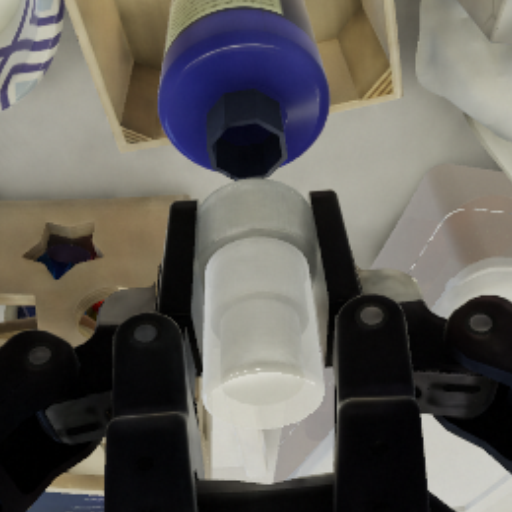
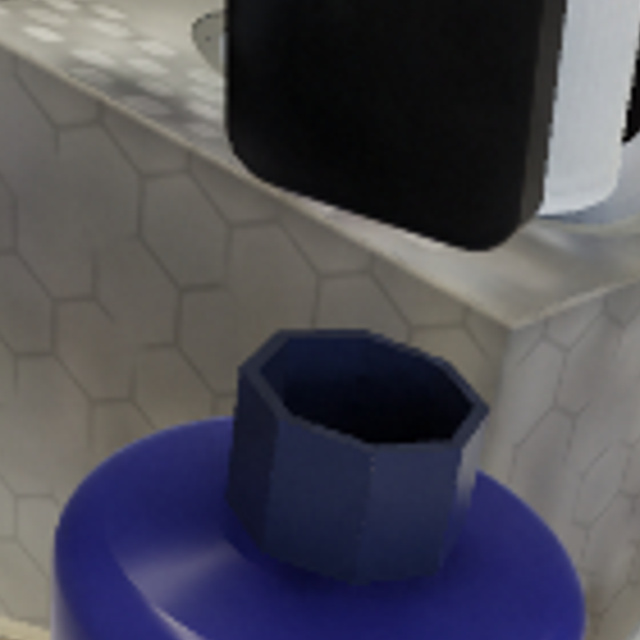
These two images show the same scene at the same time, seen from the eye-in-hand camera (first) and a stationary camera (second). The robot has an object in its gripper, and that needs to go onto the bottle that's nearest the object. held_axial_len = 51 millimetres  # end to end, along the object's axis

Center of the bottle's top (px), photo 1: [247, 151]
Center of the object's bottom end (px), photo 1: [254, 223]
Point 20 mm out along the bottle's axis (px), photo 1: [251, 202]
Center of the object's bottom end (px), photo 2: [449, 142]
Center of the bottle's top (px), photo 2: [369, 387]
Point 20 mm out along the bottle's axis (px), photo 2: [404, 179]
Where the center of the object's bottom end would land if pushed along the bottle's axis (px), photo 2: [401, 399]
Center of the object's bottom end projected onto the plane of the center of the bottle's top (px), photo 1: [249, 160]
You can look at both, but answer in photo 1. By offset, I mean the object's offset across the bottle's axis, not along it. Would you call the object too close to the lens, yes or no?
No
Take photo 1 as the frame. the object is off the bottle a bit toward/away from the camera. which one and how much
away, 3.0 mm
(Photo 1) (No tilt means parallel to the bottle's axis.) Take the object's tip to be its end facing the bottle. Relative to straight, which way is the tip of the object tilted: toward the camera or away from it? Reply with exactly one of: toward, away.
away
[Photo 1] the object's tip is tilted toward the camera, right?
no
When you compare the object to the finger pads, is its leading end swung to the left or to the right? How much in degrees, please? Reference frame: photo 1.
0 degrees
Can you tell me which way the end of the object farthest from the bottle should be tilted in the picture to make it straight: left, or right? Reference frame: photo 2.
Right
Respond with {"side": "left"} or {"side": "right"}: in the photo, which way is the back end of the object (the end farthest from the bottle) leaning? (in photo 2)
{"side": "left"}
